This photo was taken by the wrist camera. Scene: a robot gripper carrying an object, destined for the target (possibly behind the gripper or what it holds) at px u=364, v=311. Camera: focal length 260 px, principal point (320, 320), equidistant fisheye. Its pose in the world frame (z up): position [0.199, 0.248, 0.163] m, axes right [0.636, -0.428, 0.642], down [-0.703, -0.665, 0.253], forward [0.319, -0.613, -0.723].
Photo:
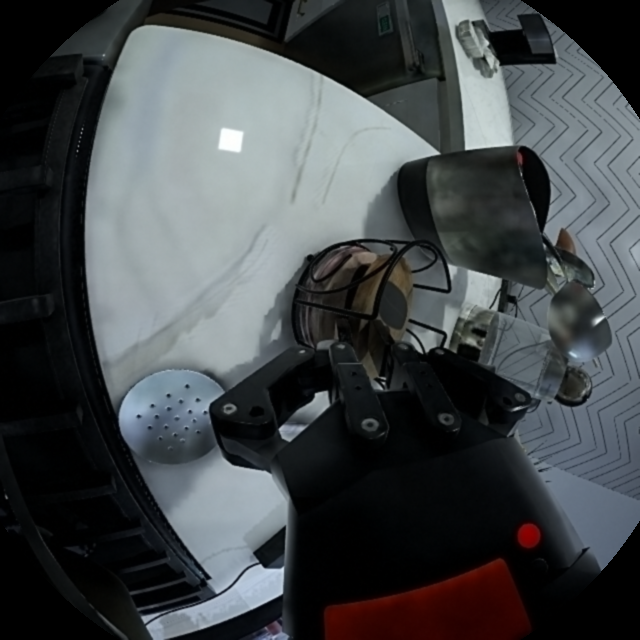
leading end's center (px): (379, 316)
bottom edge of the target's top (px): (346, 367)
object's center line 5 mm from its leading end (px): (385, 318)
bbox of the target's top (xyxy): [319, 252, 397, 367]
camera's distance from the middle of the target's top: 21.8 cm
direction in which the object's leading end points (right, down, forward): [-0.78, -0.26, 0.58]
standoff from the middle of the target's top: 15.8 mm
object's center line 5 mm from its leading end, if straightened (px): (384, 318)
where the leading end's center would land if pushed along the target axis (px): (364, 311)
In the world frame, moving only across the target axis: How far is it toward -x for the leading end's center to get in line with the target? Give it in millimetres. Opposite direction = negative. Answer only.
0.3
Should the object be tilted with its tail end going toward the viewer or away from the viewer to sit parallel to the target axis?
toward
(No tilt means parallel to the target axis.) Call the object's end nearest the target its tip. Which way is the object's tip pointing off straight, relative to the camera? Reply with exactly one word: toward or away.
toward
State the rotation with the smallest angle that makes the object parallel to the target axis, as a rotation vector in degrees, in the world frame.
[-9, -7, 0]
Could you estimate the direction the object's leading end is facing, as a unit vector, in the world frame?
[-0.13, 0.15, -0.98]
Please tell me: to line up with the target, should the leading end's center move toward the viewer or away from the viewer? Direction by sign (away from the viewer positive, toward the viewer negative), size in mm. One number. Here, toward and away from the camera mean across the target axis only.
-0.6
